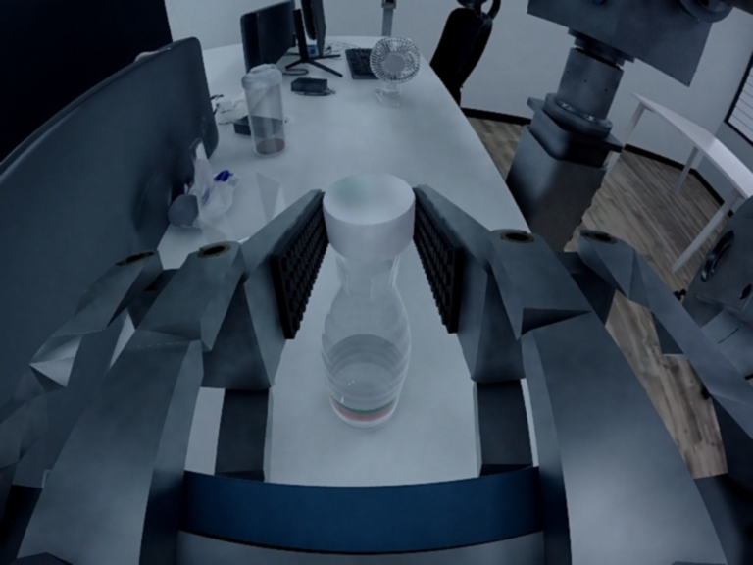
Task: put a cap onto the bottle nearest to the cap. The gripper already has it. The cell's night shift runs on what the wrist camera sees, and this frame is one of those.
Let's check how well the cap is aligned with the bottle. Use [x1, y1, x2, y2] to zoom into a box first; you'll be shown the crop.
[320, 180, 480, 340]
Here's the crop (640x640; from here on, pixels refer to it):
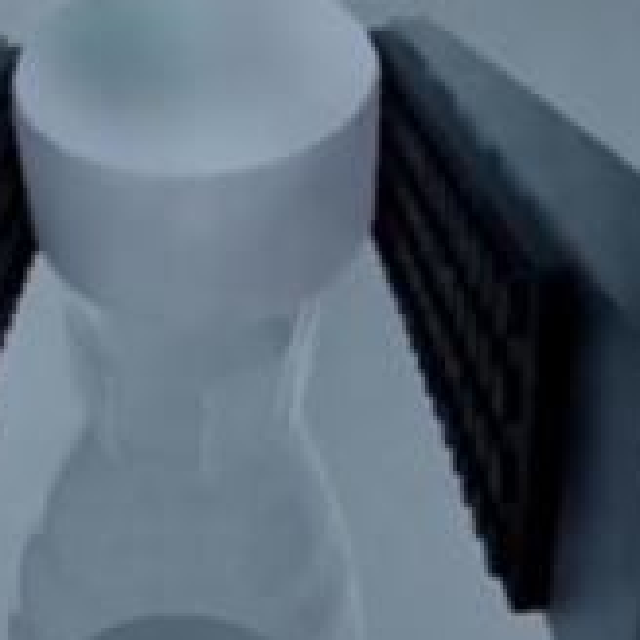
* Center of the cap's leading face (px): (203, 214)
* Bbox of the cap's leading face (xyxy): [38, 113, 371, 337]
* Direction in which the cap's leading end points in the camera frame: [0.03, 0.64, 0.76]
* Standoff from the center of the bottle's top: 1.61 cm
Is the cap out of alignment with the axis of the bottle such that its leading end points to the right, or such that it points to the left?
Right
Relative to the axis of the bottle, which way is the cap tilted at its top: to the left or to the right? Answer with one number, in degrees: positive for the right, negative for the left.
-5
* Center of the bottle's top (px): (193, 298)
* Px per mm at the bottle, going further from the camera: 6.7
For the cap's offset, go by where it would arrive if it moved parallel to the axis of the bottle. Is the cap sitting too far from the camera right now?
No
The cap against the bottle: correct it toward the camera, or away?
away
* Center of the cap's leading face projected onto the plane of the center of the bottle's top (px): (197, 325)
